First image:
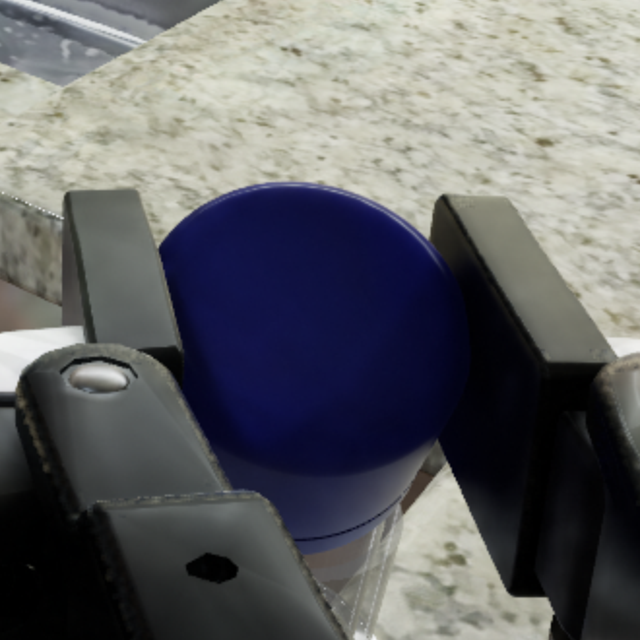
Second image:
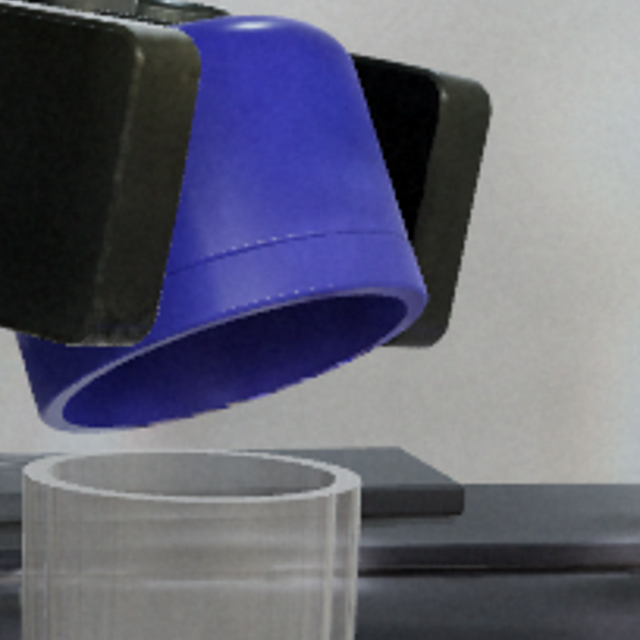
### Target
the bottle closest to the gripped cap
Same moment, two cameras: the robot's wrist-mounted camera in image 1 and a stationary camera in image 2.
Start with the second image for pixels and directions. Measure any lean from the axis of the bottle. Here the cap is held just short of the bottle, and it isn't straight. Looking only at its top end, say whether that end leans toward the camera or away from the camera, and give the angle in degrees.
Away from the camera, 20.2°

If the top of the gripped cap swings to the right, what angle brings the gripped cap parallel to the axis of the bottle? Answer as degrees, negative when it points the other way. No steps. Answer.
18.8
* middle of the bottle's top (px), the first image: [277, 496]
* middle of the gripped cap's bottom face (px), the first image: [271, 416]
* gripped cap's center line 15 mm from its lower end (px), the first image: [296, 343]
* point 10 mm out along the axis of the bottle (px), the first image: [295, 417]
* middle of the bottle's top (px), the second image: [191, 473]
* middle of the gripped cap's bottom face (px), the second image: [234, 364]
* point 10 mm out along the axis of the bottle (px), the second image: [196, 340]
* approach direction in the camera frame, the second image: [-0.02, 0.98, 0.20]
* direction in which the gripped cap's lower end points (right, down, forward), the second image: [0.28, 0.95, -0.16]
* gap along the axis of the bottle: 0.0083 m
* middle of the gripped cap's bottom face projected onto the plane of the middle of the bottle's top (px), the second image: [230, 474]
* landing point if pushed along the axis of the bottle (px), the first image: [257, 481]

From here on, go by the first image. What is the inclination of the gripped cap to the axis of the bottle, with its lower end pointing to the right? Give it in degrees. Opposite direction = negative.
-3.8

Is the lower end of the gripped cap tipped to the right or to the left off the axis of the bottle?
left

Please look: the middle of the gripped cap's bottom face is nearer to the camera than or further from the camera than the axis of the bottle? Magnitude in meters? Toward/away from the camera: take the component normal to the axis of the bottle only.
0.0017 m further
